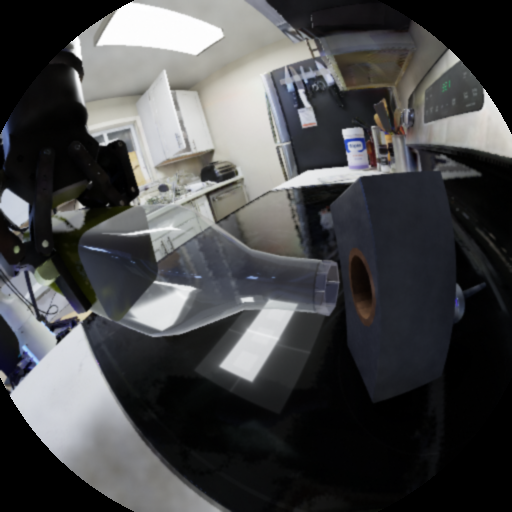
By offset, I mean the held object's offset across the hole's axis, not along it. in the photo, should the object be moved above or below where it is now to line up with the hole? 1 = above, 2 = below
2

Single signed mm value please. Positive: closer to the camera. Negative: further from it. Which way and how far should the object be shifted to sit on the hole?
-2.8

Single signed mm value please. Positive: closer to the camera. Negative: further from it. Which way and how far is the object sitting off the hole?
2.8

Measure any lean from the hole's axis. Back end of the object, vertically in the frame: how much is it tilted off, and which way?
15°, up

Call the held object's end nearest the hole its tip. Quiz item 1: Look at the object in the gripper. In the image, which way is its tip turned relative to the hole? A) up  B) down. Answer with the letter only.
B

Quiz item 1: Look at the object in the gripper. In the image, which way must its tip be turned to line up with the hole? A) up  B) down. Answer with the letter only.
A

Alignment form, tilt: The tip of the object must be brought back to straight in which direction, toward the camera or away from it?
The tip must be brought back 7° toward the camera.

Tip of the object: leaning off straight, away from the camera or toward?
Away

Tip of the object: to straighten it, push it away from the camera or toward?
Toward
